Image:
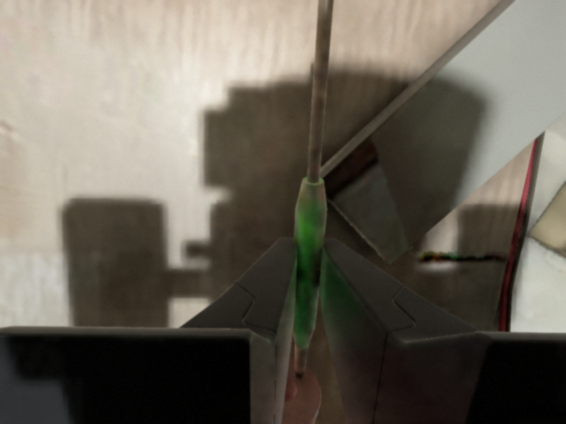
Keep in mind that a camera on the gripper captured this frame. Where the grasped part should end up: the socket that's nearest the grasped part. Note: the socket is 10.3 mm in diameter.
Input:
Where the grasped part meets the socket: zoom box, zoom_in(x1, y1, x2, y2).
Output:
zoom_in(240, 294, 370, 424)
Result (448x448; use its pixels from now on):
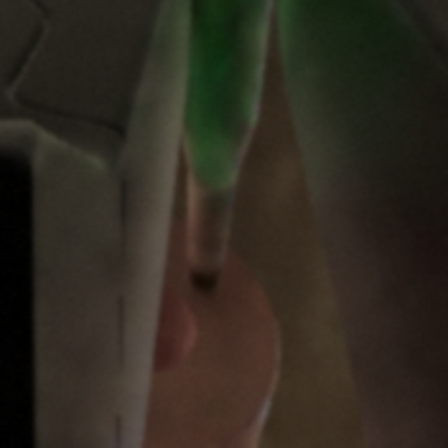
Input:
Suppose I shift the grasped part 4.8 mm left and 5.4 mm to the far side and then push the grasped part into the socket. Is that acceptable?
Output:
No. That move goes the wrong way. Tilt the grasped part's rear end 6.8° right, pivoting on its leading end. Move the grasped part 4.8 mm left and 5.4 mm to the near side. Then slide it straight in.
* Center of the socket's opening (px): (141, 322)
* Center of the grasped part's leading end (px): (204, 281)
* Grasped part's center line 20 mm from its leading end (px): (214, 130)
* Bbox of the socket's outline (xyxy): [86, 276, 195, 372]
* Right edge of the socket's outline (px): (195, 338)
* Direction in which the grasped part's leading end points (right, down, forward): [-0.03, 0.87, 0.49]
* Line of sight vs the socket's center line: 37.9°
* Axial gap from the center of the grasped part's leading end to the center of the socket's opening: 1.2 mm
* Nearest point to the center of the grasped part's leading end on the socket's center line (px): (143, 314)
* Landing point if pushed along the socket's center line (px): (201, 290)
